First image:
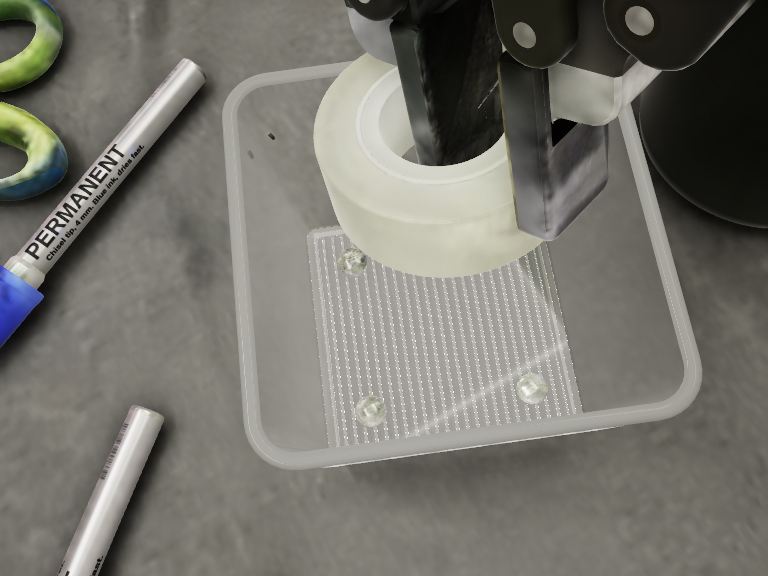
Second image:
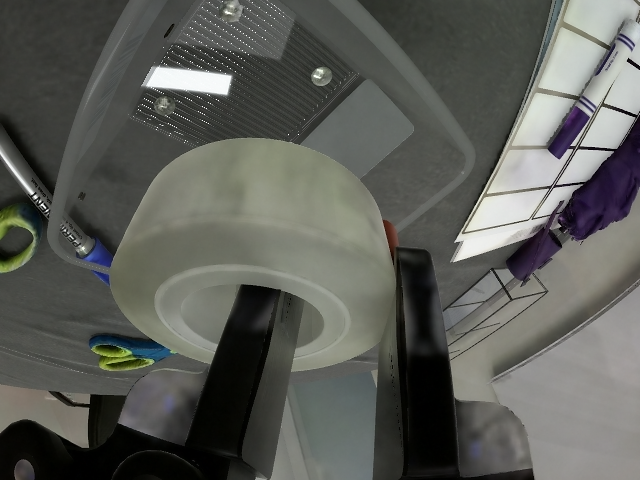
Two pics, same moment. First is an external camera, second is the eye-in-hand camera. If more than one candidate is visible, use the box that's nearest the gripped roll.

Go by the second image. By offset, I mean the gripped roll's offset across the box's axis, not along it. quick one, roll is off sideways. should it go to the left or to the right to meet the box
to the right
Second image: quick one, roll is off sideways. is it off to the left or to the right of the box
to the left
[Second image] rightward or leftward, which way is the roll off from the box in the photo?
leftward
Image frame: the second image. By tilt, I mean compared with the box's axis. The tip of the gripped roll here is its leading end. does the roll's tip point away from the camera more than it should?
yes
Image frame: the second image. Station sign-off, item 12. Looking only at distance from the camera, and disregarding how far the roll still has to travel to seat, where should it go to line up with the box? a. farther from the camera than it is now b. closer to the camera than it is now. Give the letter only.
a
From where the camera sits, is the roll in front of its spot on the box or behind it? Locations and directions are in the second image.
in front
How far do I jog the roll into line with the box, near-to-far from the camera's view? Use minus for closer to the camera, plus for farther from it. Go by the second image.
+5 mm
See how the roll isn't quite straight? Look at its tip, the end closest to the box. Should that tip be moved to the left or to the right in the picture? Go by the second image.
Left
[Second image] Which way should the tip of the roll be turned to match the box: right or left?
Left
